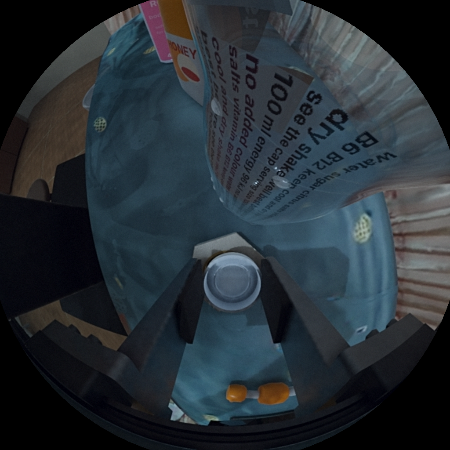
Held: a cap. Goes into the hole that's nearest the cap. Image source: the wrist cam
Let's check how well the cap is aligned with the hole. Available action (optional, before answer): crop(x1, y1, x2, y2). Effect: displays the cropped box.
crop(180, 220, 280, 320)
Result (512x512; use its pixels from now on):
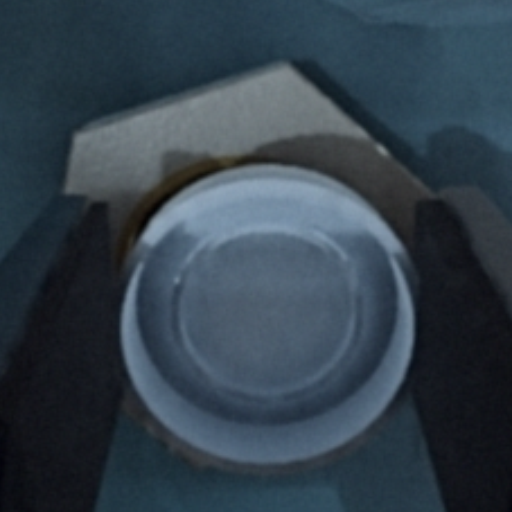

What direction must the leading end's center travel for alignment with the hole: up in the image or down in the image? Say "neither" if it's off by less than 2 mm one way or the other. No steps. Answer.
down

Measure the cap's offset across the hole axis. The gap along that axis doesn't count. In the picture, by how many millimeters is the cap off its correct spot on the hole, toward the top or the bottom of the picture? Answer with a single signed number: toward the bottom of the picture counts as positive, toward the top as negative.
-5.8 mm

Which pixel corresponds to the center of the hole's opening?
[240, 281]

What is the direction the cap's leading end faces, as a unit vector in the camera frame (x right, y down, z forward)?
[0.03, 0.04, 1.00]

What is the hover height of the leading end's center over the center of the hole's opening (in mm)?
29.7 mm

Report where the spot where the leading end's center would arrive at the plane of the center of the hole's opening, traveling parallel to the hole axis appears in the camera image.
[260, 246]

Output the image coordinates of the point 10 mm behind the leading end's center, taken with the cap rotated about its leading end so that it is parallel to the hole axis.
[270, 330]

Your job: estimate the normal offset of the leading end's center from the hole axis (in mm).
6.5 mm
